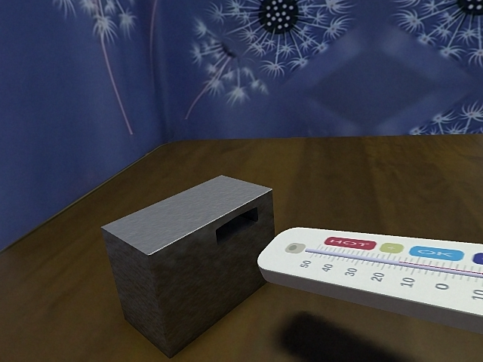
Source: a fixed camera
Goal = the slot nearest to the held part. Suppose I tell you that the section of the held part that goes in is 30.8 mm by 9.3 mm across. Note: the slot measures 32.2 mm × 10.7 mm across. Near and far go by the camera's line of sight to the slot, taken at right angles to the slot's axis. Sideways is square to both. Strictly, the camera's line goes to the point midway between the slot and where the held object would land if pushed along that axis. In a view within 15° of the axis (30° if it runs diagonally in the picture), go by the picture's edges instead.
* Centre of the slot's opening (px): (238, 224)
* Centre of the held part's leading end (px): (270, 251)
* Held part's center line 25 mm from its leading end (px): (315, 258)
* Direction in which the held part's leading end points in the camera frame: [-0.70, 0.02, 0.71]
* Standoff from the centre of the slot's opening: 28.8 mm
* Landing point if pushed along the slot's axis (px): (228, 233)

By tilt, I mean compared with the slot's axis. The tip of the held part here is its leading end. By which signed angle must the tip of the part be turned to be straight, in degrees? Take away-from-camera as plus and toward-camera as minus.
-7°

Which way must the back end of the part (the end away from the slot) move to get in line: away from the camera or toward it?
Away from the camera

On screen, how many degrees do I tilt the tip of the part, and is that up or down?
10°, up

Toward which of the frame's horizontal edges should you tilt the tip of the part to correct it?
Toward the top edge

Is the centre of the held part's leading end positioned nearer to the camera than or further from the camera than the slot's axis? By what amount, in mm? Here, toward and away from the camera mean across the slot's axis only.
4.9 mm nearer

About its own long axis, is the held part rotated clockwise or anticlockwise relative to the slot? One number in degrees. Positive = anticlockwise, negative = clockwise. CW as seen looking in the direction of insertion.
+12

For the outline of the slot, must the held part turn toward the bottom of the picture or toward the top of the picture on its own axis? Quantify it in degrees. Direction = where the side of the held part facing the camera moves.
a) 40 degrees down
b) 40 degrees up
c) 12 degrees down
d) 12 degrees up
d
